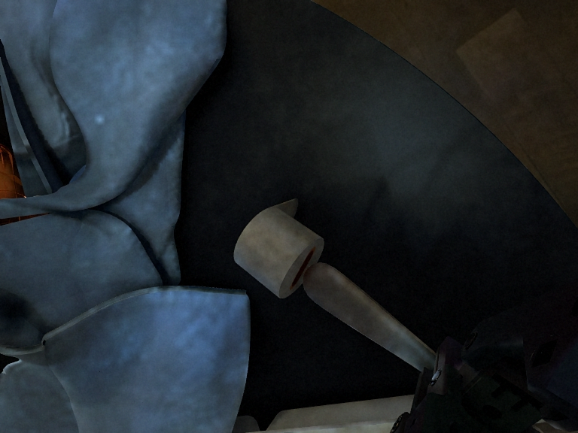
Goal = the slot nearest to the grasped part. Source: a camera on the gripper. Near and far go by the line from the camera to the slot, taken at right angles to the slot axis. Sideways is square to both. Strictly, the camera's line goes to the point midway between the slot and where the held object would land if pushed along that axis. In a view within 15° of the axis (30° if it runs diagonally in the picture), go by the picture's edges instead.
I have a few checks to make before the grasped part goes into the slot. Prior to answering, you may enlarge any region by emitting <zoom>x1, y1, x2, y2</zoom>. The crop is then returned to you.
<zoom>260, 180, 430, 350</zoom>
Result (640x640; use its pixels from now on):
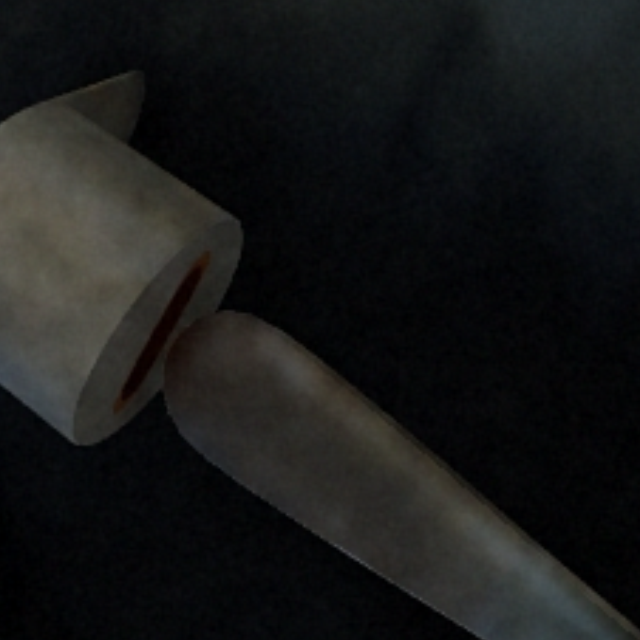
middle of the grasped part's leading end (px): [172, 342]
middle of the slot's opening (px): [161, 333]
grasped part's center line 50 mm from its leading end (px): [493, 581]
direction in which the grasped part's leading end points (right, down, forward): [-0.76, -0.52, 0.40]
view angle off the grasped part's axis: 74°
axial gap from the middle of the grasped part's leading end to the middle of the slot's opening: 0.5 mm
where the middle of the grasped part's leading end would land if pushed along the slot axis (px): [169, 340]
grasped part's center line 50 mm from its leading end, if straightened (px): [494, 580]
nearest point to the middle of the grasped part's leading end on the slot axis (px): [164, 336]
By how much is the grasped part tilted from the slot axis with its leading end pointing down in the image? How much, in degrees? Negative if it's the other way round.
0
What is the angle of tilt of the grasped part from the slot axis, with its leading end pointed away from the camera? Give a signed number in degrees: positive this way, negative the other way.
1
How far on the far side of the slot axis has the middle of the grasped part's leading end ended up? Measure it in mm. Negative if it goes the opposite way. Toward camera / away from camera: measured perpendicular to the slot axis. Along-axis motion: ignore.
5.2
